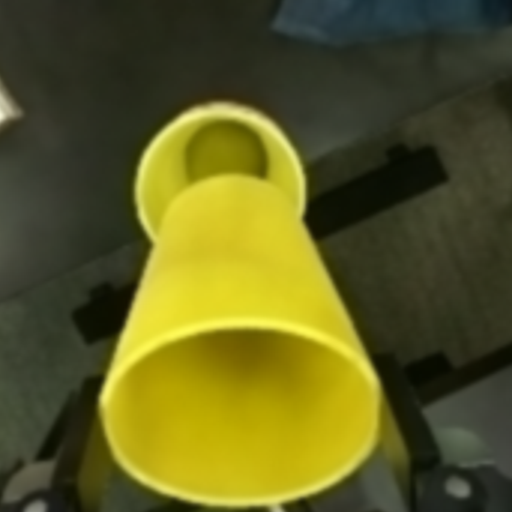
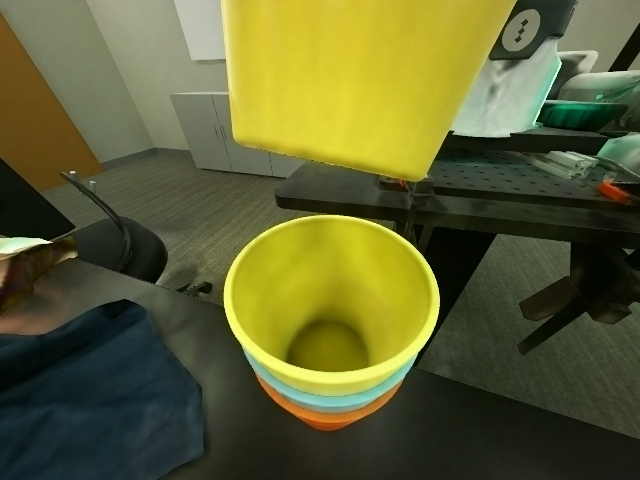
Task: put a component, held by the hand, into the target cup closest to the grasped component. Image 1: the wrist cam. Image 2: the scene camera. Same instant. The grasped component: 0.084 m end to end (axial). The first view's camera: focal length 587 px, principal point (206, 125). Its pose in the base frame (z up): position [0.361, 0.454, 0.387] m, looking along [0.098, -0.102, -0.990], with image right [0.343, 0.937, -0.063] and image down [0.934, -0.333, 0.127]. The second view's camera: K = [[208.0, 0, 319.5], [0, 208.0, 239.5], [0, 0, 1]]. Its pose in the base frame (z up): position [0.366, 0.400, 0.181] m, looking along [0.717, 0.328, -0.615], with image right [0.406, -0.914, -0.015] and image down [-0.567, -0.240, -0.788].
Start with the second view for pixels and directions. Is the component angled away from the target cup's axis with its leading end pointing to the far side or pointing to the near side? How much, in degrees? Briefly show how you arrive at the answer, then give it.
If it were straight, the component would be seen about 72° from end-on
It's seen about 90° from end-on
Its back end leans 90 - 72 = 18° to the far side, so its leading end points to the near side
So: 18 degrees to the near side
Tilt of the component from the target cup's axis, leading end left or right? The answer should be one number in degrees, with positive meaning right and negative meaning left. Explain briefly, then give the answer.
Leading end at (328, 163)
30 mm back along its center line: (352, 45)
If it were straight, that would be at (330, 28)
The difference has a component of 24.0 px right
At about 4.1 px/mm, that's 24.0 / 4.1 = 5.9 mm
Its back end leans asin(5.9 / 30) = 11° that way, so its leading end points left
So: -11
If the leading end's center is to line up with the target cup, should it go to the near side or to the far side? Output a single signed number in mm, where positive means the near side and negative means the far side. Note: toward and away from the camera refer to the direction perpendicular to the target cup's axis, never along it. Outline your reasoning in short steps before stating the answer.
The second view: leading end at (328, 163), target cup at (329, 266)
The first view: leading end at (231, 231), target cup at (219, 194)
Let g be the gap along the axis, d the offset away from the second view's camera, and s the offset to the right in the second view
s ≈ -0.8 mm
In the second view it looks 32.0 mm out along the axis: 0.7 g + 0.71 d = 32.0
In the first view it looks 6.9 mm across the axis (right is positive): 0.77 d - 0.63 s = 6.9
Solving: g = 37.3 mm, d = 8.3 mm
So: +8.3
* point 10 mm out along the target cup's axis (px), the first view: (219, 199)
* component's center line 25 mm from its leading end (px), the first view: (233, 274)
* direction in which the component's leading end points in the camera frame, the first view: [0.00, -0.47, 0.88]
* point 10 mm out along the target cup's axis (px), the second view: (329, 247)
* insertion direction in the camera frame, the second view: [0.01, 0.79, 0.62]
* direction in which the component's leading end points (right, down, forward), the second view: [-0.19, 0.92, 0.34]
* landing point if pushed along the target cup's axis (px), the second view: (327, 252)
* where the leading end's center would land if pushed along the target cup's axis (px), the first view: (233, 206)
